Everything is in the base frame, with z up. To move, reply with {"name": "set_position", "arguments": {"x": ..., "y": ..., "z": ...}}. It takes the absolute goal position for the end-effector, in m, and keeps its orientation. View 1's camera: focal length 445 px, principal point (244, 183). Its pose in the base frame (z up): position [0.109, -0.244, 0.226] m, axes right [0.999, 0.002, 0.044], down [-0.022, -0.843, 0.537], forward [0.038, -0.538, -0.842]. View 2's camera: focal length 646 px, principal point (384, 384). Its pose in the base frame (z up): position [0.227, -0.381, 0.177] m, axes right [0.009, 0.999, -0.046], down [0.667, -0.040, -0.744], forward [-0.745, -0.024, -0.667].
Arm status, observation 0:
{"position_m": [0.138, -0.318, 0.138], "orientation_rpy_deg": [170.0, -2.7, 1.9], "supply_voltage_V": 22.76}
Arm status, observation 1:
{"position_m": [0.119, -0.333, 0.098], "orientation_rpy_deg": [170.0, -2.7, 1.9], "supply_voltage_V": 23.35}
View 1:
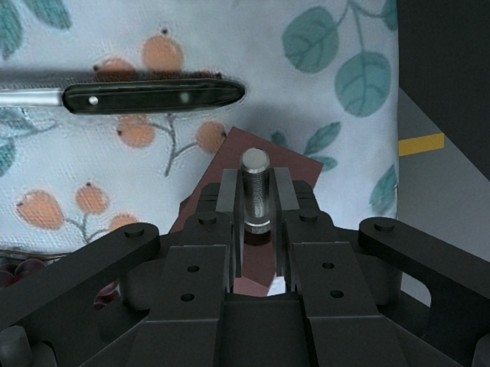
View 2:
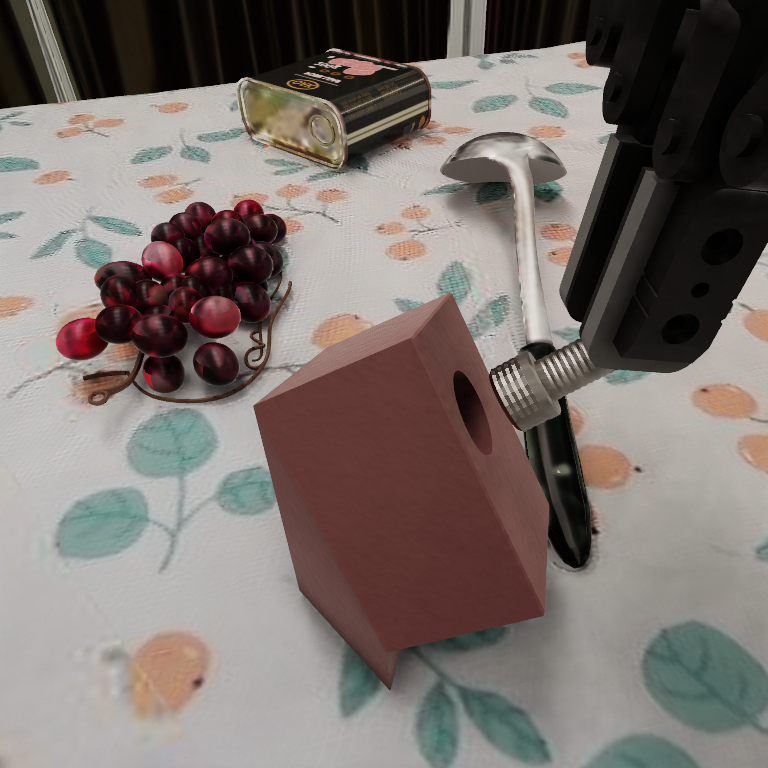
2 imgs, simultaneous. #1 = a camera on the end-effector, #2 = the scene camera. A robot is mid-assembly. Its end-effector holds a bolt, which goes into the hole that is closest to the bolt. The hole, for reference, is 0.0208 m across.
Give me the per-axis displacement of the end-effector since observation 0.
[-0.019, -0.015, -0.040]
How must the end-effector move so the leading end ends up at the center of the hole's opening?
{"name": "set_position", "arguments": {"x": 0.118, "y": -0.340, "z": 0.094}}
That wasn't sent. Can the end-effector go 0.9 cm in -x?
{"name": "set_position", "arguments": {"x": 0.110, "y": -0.333, "z": 0.098}}
